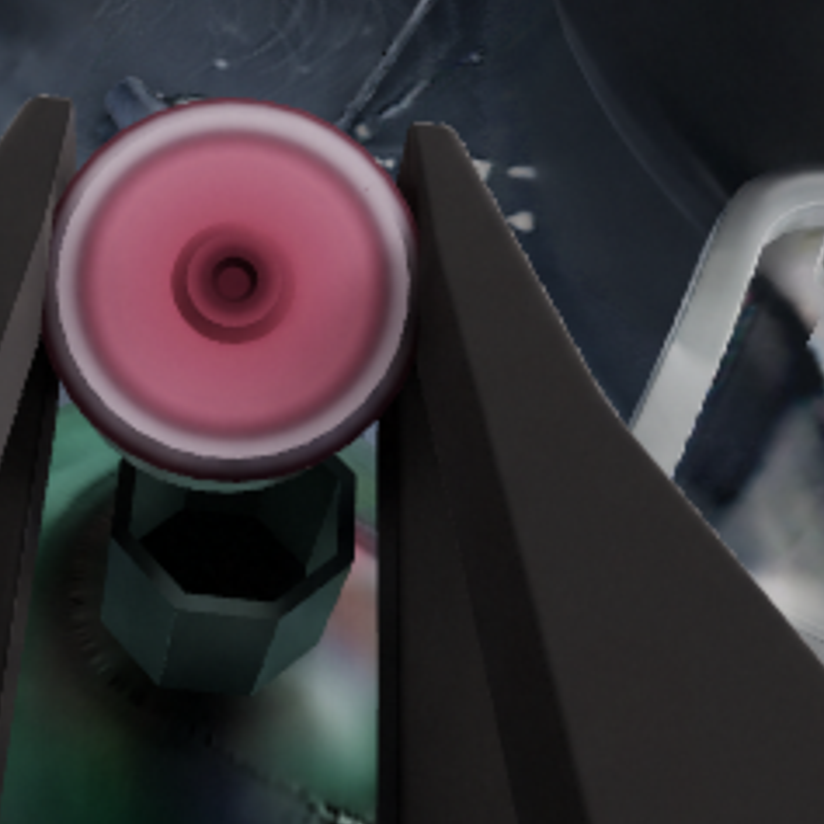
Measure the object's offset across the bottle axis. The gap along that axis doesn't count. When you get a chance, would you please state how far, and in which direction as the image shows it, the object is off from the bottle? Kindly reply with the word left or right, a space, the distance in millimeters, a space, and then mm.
left 4 mm
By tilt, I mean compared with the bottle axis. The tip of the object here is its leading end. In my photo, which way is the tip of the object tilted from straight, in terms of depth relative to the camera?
Away from the camera
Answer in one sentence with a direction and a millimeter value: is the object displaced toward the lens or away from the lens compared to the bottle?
It is displaced 9 mm away from the lens.
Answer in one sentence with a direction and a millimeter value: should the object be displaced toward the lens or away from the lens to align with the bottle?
It should be displaced 9 mm toward the lens.
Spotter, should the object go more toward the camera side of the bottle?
Yes
